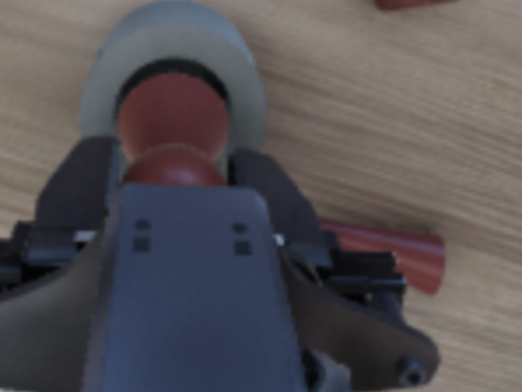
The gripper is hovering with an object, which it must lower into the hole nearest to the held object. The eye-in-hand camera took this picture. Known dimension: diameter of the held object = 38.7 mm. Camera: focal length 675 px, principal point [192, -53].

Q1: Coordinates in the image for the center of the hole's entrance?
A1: [173, 116]
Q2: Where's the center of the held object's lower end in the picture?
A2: [173, 123]
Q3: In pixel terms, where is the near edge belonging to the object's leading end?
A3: [174, 71]
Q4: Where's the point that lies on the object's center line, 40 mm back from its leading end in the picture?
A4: [171, 181]
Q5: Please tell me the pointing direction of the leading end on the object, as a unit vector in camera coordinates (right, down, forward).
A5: [-0.02, -0.16, 0.99]
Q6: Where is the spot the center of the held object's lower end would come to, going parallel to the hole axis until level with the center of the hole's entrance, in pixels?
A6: [173, 115]
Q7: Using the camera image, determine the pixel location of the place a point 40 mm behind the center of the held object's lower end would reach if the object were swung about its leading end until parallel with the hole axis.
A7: [172, 173]
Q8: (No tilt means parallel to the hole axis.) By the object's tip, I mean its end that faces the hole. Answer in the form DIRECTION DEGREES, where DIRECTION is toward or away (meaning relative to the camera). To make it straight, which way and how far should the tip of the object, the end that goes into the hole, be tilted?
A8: away 4
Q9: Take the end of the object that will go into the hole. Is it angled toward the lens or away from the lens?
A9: Toward the lens
